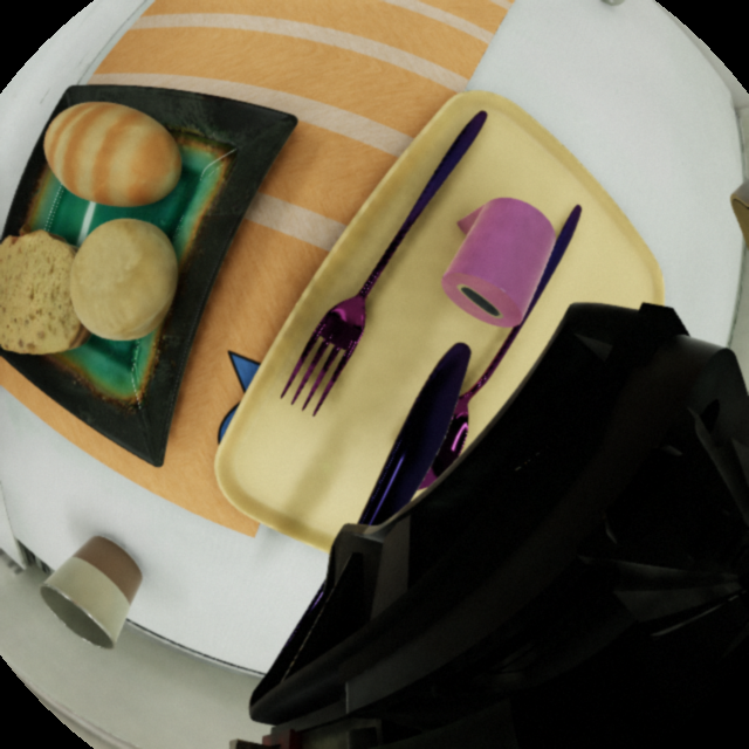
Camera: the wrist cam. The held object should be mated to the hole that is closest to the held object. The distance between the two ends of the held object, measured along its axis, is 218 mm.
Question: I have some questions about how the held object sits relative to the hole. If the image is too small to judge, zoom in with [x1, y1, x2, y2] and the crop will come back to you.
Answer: [290, 290, 550, 550]
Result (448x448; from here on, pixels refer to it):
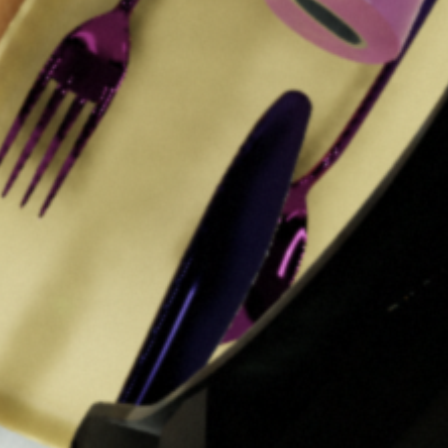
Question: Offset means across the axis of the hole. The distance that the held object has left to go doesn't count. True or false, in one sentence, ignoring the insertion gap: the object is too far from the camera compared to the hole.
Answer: True, it is too far from the camera.
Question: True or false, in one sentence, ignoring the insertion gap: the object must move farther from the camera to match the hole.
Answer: False, it must not move farther from the camera.
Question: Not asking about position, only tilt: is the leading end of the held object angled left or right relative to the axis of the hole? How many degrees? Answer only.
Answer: 5° left
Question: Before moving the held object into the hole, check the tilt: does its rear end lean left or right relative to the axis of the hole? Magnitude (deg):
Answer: 5° right
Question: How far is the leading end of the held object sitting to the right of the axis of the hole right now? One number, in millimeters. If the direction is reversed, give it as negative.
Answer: 2.3
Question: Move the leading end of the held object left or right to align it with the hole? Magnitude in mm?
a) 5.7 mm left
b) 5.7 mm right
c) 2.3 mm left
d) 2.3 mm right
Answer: c
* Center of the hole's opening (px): [328, 20]
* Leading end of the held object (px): [301, 91]
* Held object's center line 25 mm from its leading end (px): [256, 190]
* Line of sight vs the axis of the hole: 65°
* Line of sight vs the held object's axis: 74°
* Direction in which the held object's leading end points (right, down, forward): [0.44, -0.89, 0.07]
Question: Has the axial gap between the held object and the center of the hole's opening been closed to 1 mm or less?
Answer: No
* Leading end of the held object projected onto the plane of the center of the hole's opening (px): [335, 28]
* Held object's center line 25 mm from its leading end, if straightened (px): [248, 186]
